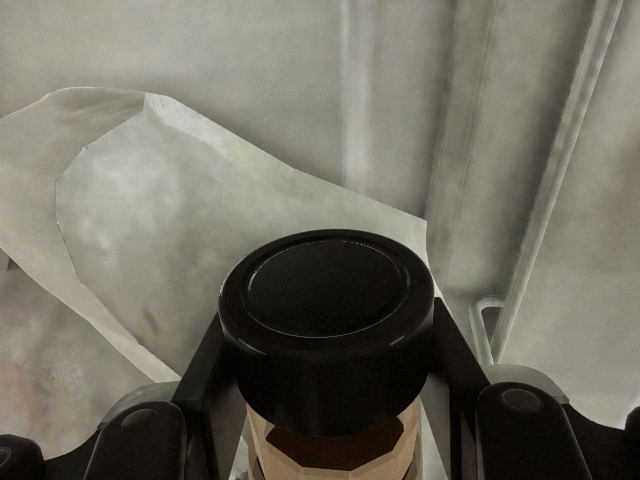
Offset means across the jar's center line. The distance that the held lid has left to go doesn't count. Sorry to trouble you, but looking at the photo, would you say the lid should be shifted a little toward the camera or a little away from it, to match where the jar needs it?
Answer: toward

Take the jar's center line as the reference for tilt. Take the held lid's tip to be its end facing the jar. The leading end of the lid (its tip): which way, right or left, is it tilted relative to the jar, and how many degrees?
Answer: Right, 4°

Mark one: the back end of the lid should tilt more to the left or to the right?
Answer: right

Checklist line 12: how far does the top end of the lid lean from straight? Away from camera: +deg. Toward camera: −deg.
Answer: 3°

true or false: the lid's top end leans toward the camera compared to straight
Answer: false
